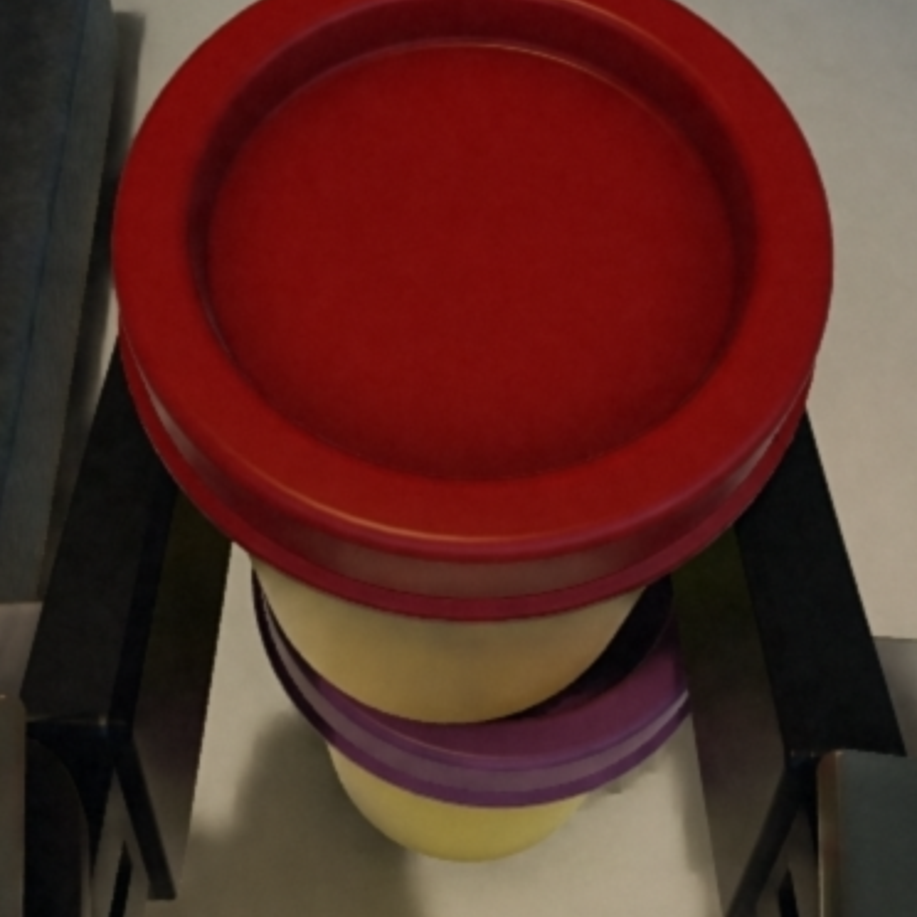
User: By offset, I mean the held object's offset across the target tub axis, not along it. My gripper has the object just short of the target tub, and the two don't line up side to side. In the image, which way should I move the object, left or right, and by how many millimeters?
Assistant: Right, 4.4 mm

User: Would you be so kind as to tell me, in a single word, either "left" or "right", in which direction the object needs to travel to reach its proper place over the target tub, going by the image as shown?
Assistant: right

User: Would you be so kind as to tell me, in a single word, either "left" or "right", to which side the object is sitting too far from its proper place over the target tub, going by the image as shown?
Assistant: left

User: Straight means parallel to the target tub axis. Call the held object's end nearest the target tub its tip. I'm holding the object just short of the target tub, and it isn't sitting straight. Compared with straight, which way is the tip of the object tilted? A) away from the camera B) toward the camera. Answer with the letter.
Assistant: A

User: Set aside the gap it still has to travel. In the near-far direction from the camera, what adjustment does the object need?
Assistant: Move it farther from the camera.
